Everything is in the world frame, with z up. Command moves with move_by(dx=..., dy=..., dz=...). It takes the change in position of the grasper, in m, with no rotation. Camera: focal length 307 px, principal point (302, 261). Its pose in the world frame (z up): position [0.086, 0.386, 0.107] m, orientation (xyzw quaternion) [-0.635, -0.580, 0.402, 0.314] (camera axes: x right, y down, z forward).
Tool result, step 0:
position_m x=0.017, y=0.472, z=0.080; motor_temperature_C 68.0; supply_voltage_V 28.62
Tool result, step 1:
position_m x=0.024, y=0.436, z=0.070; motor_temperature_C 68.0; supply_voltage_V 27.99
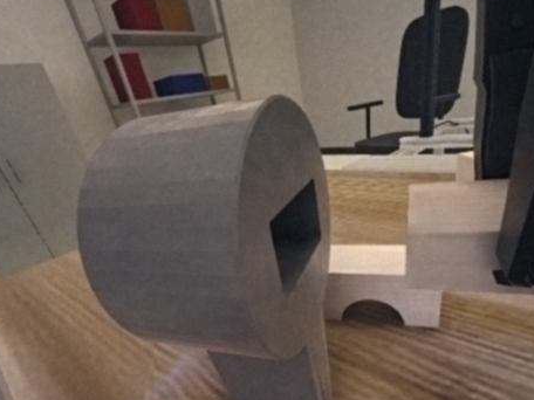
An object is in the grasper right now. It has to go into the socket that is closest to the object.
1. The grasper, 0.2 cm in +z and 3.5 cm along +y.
move_by(dx=0.000, dy=0.035, dz=0.002)
